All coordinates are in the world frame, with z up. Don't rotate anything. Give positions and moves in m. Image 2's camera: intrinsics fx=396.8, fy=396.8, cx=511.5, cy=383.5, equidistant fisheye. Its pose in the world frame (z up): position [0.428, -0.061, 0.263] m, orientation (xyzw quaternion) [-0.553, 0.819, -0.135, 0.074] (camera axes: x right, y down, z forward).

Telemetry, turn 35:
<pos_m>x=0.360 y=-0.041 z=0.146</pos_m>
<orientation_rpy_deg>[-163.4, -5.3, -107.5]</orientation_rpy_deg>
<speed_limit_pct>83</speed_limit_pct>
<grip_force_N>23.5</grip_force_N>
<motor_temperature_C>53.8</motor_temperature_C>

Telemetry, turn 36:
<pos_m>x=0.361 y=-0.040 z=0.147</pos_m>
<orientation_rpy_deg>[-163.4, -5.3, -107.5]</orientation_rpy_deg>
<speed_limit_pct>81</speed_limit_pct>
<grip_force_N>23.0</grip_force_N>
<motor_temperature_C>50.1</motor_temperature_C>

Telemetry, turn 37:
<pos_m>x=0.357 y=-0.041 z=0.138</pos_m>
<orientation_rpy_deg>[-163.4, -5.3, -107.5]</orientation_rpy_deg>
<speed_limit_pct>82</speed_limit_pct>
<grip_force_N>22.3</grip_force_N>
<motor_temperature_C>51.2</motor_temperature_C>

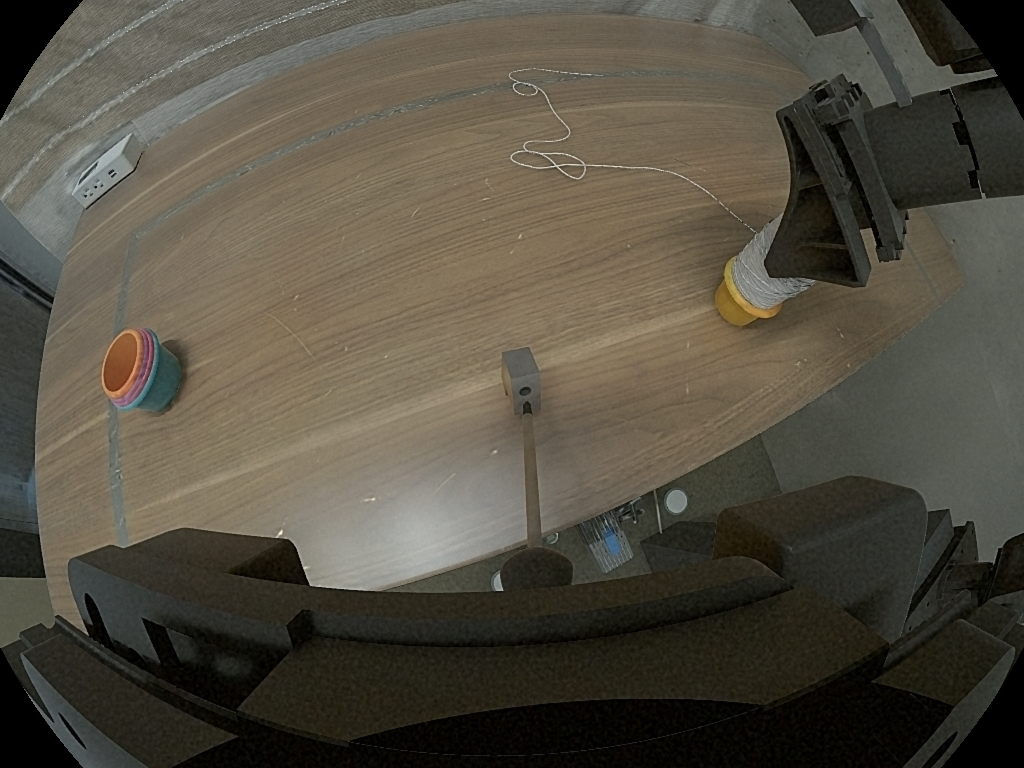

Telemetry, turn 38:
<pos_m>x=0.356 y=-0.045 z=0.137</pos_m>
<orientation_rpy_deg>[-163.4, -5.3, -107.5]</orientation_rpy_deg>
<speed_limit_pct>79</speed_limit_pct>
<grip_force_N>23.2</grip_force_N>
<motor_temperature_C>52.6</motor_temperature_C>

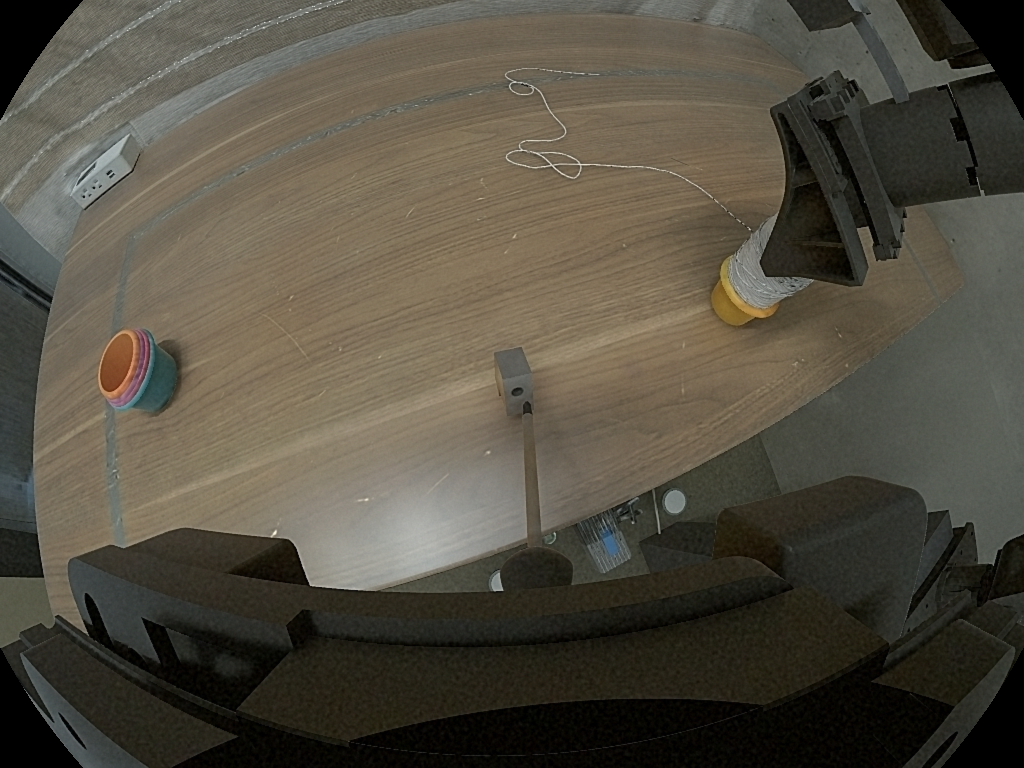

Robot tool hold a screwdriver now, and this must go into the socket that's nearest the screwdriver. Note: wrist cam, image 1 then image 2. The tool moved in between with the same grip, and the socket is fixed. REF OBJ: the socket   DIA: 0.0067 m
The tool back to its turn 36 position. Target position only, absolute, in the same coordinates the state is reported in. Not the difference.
x=0.361 y=-0.040 z=0.147
